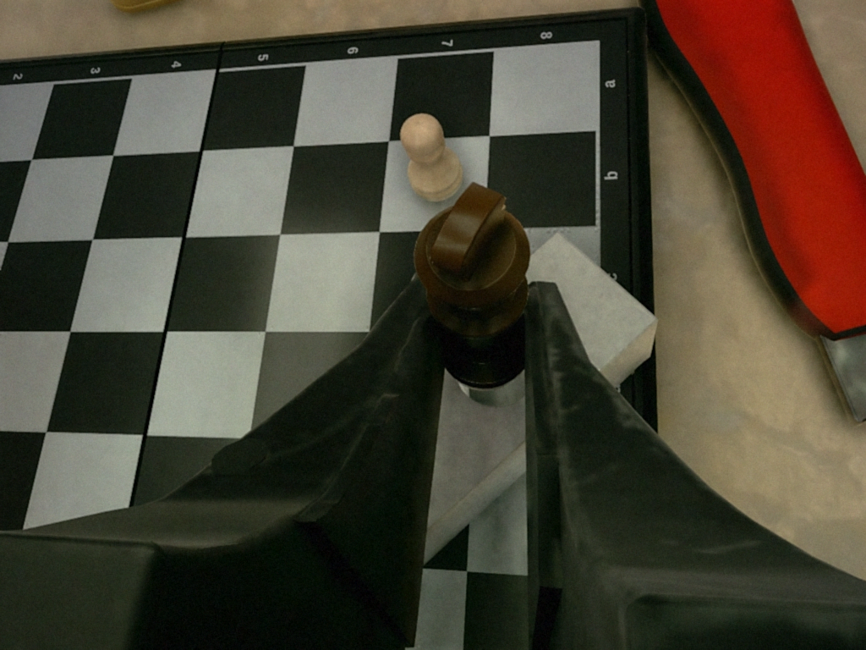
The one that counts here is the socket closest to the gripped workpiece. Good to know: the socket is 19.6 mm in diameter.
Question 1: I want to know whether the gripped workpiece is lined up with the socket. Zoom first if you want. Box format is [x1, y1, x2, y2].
[310, 90, 660, 440]
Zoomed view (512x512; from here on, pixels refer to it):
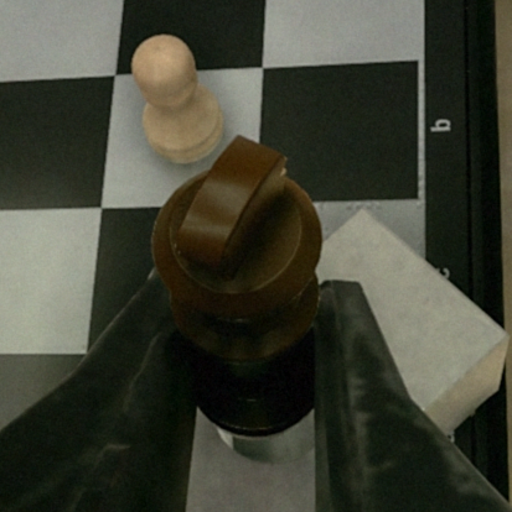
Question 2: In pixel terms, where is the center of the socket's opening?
[273, 402]
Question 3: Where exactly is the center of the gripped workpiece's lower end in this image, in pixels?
[256, 380]
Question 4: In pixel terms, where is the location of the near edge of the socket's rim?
[295, 458]
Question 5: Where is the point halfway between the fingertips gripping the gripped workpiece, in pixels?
[254, 264]
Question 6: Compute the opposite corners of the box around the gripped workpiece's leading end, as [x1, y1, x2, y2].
[192, 320, 322, 442]
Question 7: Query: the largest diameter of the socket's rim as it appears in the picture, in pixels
124 px
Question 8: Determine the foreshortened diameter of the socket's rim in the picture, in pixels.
117 px
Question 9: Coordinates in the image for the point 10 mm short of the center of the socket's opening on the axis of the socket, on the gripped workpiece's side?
[265, 383]
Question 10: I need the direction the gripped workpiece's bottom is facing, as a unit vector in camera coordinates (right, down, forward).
[0.11, 0.35, 0.93]
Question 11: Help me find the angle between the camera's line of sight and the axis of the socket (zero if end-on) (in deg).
18.4 degrees
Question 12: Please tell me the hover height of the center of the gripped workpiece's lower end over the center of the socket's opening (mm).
26.9 mm
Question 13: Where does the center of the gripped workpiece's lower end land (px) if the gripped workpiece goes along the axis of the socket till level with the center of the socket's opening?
[278, 433]
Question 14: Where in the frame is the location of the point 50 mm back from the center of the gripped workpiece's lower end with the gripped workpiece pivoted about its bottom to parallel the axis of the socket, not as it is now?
[188, 215]
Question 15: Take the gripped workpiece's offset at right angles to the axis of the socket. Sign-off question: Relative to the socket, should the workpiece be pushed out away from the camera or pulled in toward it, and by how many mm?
Out away from the camera, 5.1 mm
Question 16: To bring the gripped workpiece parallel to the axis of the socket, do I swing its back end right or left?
Left
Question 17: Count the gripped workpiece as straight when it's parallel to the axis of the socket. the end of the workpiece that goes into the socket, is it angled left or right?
left
